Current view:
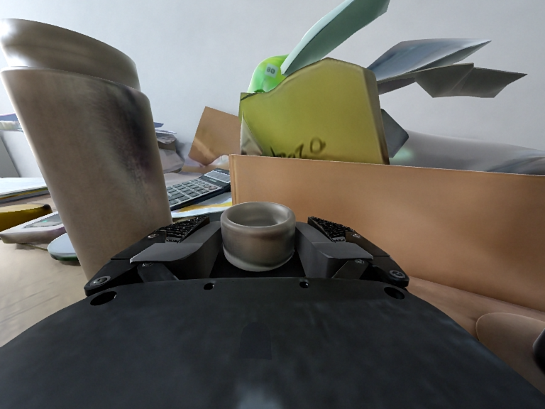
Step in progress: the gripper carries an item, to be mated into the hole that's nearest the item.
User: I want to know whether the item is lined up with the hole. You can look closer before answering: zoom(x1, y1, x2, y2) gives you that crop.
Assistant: zoom(190, 180, 330, 320)
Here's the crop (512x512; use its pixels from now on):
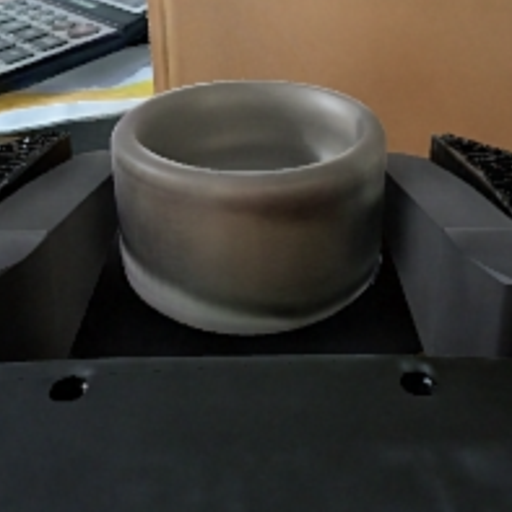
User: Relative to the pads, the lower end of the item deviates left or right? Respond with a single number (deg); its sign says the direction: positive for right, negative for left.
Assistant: 1
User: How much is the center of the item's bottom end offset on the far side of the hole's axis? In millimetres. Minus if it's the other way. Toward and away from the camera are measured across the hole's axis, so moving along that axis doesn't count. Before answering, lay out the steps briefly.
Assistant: Lower end at [253, 254], hole at [257, 248]
Gap along the axis ≈ 1.5 mm
Pushed straight in, it lands at [253, 259]
Its miss has a component of 11.2 px towards the camera
Scale that way ≈ 2.28 px/mm
Offset = 11.2 / 2.28 = 4.9 mm
Answer: -4.9
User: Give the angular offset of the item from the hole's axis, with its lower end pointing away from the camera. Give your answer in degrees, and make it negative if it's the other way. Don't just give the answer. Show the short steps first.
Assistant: If it were straight, the item would be seen about 56° from end-on
It's seen about 56° from end-on
Its top leans 56 - 56 = 0°
Answer: 0
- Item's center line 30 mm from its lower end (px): [252, 143]
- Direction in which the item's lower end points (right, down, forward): [-0.02, 0.94, 0.33]
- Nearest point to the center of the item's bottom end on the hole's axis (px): [257, 242]
